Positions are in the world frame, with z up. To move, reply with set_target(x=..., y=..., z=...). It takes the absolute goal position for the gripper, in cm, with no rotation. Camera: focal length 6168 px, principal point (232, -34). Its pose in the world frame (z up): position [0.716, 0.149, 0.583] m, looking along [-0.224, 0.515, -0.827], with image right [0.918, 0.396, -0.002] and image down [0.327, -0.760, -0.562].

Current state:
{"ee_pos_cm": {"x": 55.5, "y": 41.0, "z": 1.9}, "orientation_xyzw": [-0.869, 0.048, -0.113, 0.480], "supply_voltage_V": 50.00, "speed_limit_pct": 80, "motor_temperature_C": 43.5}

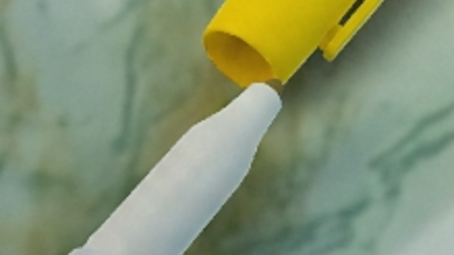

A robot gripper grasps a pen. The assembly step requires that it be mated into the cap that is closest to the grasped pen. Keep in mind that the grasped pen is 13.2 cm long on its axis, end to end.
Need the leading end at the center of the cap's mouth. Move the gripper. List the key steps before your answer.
Now at {"x": 55.5, "y": 41.0, "z": 1.9}
Move by {"x": -0.6, "y": 0.4, "z": -0.5}
x: 55.5 - 0.6 = 54.9
y: 41.0 + 0.4 = 41.4
z: 1.9 - 0.5 = 1.4
Answer: set_target(x=54.9, y=41.4, z=1.4)
